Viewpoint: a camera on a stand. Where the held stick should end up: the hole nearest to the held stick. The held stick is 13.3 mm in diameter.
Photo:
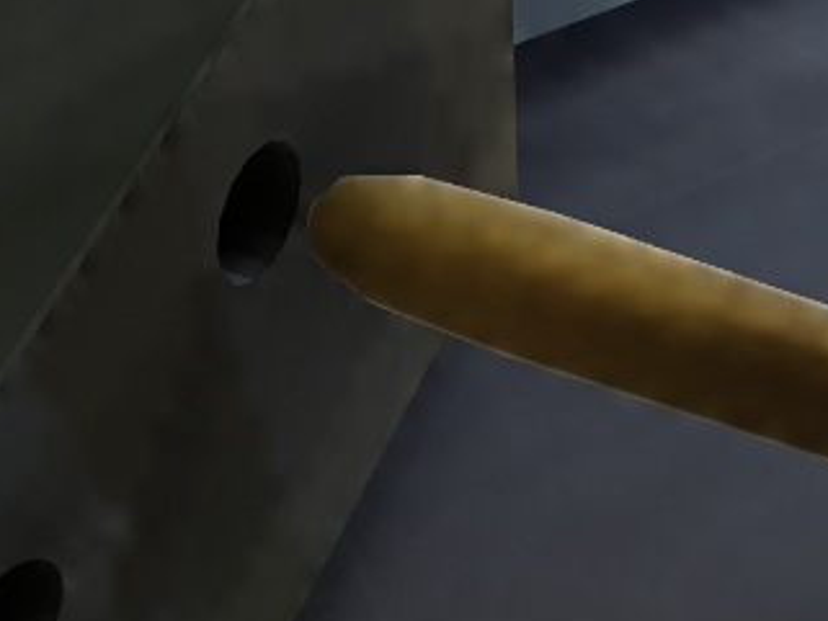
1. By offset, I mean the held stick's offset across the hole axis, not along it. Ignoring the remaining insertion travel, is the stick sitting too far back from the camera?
No.

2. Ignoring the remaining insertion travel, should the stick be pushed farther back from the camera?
Yes.

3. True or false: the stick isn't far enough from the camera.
True

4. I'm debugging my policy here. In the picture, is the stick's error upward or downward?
Upward

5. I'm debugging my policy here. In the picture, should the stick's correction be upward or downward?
Downward

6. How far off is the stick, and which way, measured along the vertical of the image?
1.8 mm toward the top
